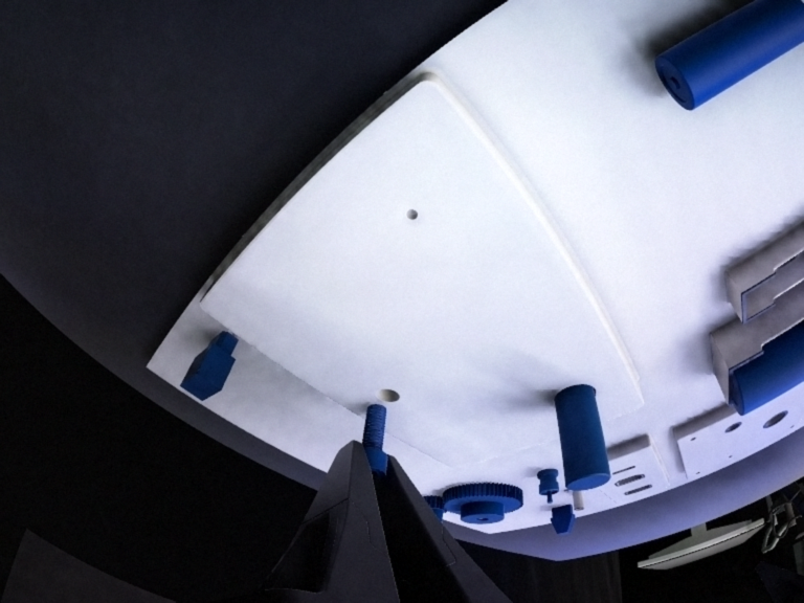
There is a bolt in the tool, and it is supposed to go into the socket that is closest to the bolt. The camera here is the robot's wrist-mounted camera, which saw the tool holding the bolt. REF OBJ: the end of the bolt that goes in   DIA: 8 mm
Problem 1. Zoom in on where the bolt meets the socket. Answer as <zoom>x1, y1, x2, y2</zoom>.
<zoom>320, 360, 460, 500</zoom>
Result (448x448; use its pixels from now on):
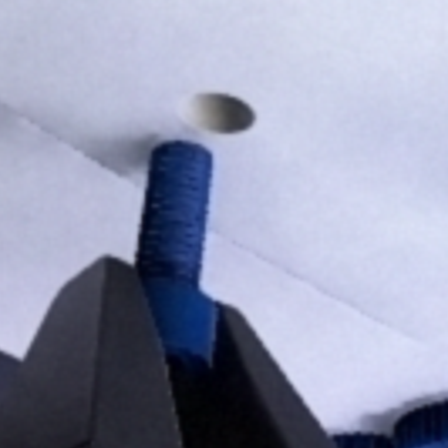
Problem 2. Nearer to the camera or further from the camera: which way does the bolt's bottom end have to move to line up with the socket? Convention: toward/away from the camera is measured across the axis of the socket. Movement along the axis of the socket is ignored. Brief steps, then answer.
Leading end at x=182, y=156, socket at x=216, y=114
Gap along the axis ≈ 0.7 mm
Pushed straight in, it lands at x=183, y=152
Its miss has a component of 42.7 px further from the camera
Scale that way ≈ 4.06 px/mm
Offset = 42.7 / 4.06 = 10.5 mm
Final answer: Nearer
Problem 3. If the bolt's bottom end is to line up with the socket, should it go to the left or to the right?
Right
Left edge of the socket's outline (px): x=179, y=108
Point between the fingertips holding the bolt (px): x=162, y=295
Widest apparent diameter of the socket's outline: 75 px
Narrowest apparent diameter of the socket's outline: 39 px
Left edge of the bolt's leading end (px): x=150, y=152
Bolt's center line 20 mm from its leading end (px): x=163, y=297
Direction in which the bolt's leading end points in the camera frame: [0.07, -0.67, 0.74]
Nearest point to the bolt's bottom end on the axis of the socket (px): x=216, y=119
